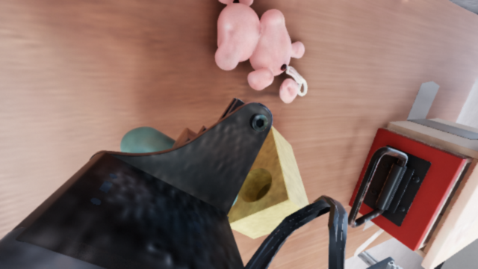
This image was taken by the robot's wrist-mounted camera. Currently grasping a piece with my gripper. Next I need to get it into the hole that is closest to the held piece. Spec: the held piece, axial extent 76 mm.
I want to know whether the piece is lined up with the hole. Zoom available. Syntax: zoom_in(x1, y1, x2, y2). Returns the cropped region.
zoom_in(80, 29, 320, 269)
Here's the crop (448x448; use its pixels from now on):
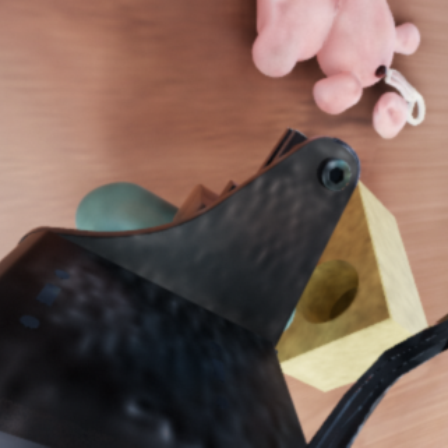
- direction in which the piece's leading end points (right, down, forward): [0.79, 0.56, 0.26]
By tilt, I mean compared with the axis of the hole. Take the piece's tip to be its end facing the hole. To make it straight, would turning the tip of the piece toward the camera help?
No
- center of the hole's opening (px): (325, 290)
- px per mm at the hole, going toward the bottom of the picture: 2.8
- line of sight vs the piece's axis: 67 deg
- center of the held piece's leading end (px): (288, 321)
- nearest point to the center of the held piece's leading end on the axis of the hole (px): (311, 280)
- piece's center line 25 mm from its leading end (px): (228, 284)
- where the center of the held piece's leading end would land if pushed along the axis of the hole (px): (304, 330)
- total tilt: 21 deg
